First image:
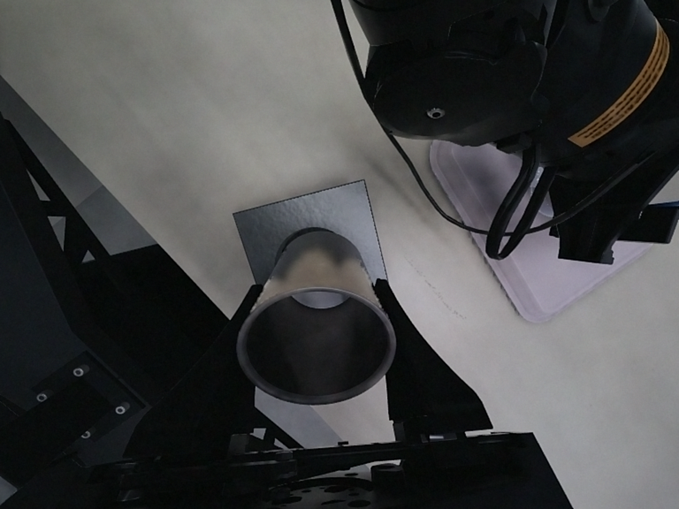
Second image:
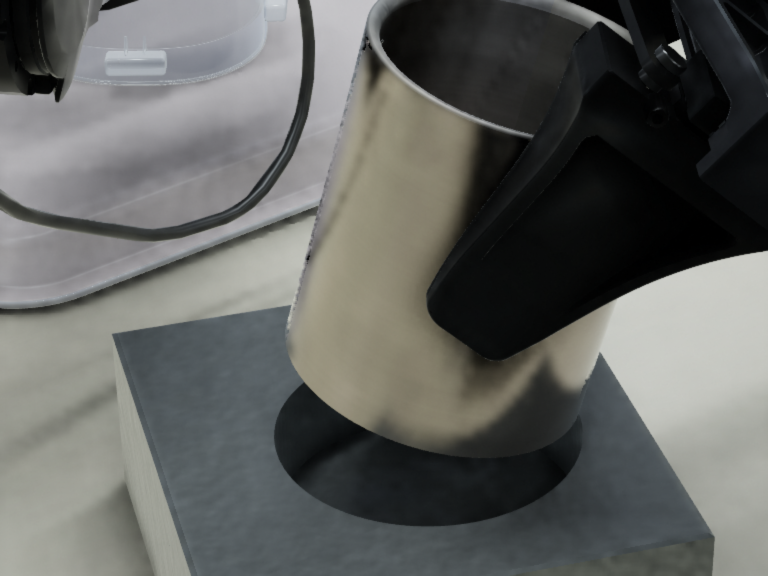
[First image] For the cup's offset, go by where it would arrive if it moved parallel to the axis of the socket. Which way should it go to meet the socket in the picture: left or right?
Left
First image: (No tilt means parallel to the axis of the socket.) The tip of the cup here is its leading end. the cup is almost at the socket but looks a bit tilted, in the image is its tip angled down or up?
its tip is angled up.
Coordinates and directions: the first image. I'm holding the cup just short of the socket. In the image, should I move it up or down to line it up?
up
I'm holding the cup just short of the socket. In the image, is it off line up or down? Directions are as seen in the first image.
down
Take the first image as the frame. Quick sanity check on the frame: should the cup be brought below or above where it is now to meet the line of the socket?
Above
